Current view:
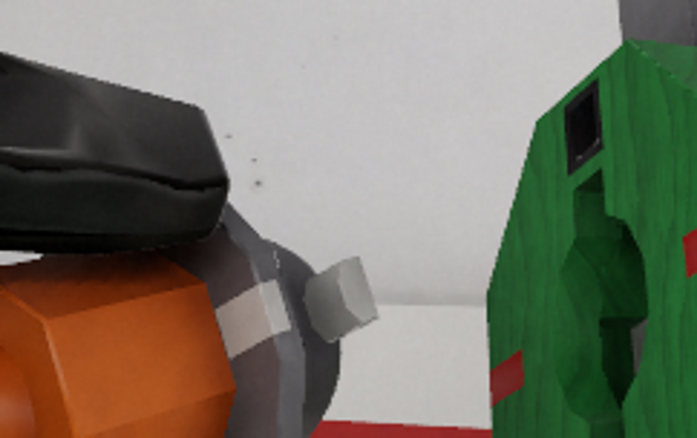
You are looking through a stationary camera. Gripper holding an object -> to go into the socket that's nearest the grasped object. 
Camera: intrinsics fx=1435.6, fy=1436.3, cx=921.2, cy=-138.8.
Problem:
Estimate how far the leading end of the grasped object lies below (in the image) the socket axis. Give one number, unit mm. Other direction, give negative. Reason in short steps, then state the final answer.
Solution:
Leading end at [273, 342], socket at [598, 317]
Gap along the axis ≈ 39.8 mm
Pushed straight in, it lands at [599, 335]
Its miss has a component of 18.8 px toward the bottom of the picture
Scale that way ≈ 8.22 px/mm
Offset = 18.8 / 8.22 = 2.3 mm
Final answer: 2.3
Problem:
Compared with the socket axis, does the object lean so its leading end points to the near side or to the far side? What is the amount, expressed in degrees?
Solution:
far side, 23°
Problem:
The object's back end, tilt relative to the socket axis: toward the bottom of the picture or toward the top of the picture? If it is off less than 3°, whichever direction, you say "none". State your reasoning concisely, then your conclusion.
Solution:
Leading end at [273, 342]
20 mm back along its center line: [102, 392]
If it were straight, that would be at [68, 347]
The difference has a component of 45.4 px toward the bottom of the picture
At about 10.71 px/mm, that's 45.4 / 10.71 = 4.2 mm
Its back end leans asin(4.2 / 20) = 12° that way, so its leading end points toward the top of the picture
Final answer: down
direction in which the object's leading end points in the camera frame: [0.44, 0.06, 0.90]
